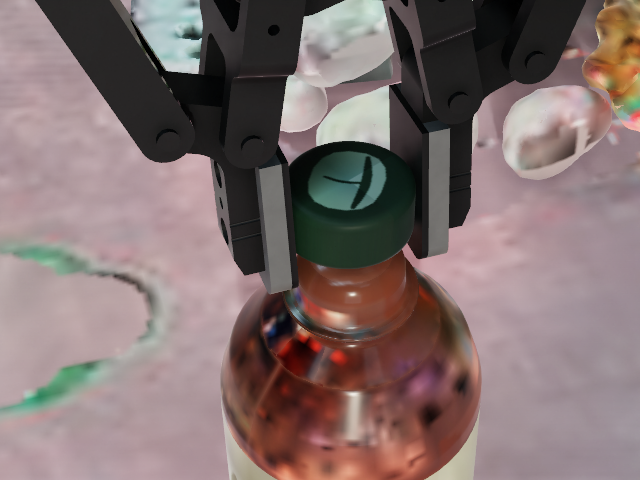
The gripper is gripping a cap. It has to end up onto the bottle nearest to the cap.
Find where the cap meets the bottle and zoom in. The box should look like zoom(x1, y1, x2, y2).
zoom(230, 160, 460, 390)
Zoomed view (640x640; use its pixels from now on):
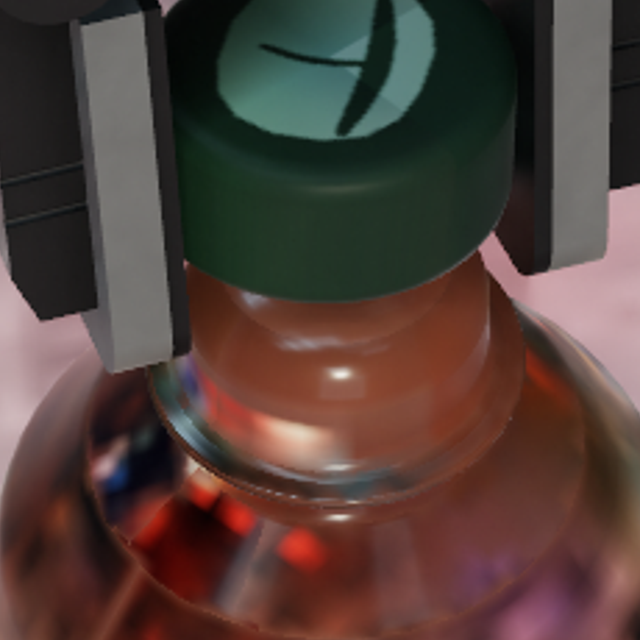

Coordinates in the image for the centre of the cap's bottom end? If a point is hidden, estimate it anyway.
(323, 187)

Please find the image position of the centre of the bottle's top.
(337, 246)

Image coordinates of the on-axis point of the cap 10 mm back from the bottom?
(324, 103)

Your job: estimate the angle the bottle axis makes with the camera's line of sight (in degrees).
41

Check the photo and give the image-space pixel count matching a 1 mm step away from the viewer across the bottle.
9.0

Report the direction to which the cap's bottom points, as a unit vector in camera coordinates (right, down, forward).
[0.01, 0.69, 0.72]

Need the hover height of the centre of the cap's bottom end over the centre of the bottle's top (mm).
1.8

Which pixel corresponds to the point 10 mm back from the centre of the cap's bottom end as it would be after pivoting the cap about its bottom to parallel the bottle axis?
(324, 106)

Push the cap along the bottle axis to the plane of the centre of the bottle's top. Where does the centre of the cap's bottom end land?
(323, 202)

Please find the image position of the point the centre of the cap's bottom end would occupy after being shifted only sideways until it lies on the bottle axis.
(337, 232)

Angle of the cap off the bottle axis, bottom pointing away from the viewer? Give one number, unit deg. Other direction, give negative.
-2

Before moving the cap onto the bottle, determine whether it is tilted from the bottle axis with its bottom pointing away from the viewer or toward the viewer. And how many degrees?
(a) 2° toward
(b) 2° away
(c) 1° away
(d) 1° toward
a

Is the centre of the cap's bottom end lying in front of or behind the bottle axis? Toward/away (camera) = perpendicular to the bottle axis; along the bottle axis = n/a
Behind

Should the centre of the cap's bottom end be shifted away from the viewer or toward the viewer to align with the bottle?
Toward
